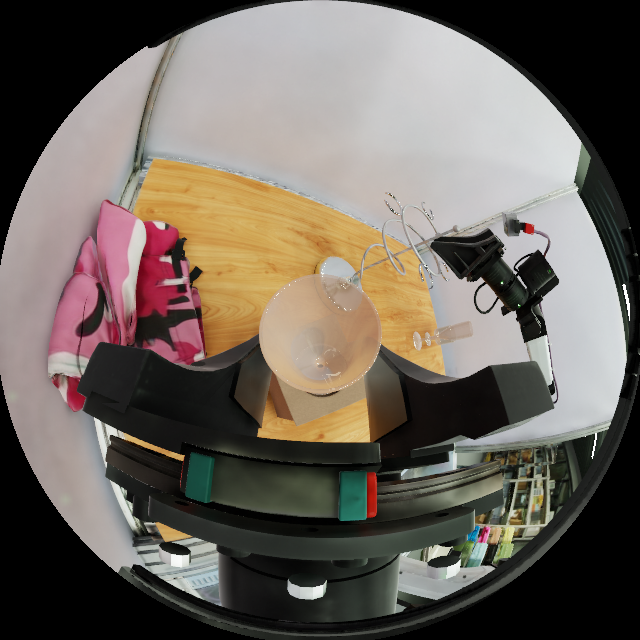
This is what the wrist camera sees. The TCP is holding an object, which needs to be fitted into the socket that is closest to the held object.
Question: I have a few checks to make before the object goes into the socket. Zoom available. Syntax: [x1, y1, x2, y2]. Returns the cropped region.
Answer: [250, 330, 370, 450]
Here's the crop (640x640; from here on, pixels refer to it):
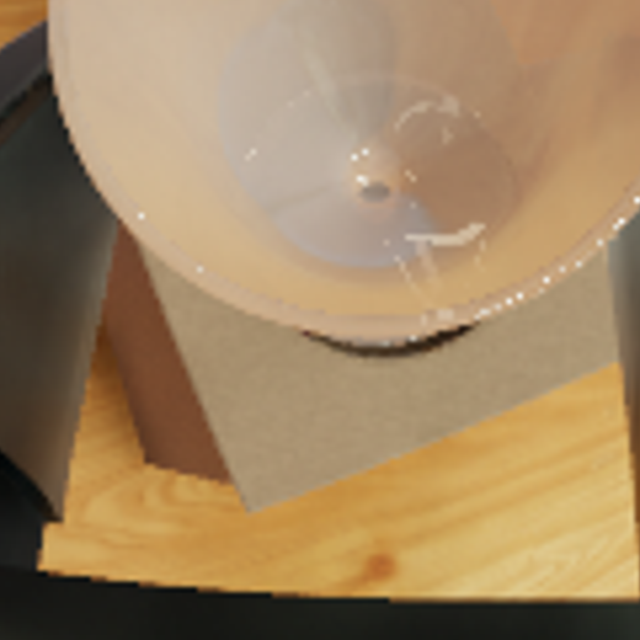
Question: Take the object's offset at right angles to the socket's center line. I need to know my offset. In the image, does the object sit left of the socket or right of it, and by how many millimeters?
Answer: Left of it, 2.2 mm
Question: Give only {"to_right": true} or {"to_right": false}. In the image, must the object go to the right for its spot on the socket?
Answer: {"to_right": true}
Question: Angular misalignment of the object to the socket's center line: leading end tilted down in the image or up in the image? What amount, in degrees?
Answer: 0°
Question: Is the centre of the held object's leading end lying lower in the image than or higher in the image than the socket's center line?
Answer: Higher
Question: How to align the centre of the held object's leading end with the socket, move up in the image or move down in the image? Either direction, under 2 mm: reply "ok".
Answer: Down
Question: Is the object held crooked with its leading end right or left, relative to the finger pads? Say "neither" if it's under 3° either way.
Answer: neither
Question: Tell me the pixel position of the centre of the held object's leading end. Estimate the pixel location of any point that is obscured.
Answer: (375, 207)
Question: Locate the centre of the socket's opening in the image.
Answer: (384, 219)
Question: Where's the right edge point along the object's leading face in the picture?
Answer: (513, 206)
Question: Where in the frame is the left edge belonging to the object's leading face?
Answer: (237, 206)
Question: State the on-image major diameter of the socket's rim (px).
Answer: 280 px
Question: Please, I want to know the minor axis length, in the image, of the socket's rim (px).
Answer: 275 px
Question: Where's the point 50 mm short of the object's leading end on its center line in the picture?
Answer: (375, 188)
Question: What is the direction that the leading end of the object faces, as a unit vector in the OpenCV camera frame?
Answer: [0.00, 0.30, 0.96]
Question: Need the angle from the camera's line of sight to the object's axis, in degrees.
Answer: 5°
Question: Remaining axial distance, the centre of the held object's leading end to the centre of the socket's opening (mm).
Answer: Hard to tell from nearly end-on: roughly 0 to 16 mm. A side view would settle it.
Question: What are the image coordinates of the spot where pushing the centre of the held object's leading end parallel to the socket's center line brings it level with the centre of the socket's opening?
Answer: (375, 207)
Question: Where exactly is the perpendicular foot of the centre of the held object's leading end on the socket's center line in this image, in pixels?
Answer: (384, 219)
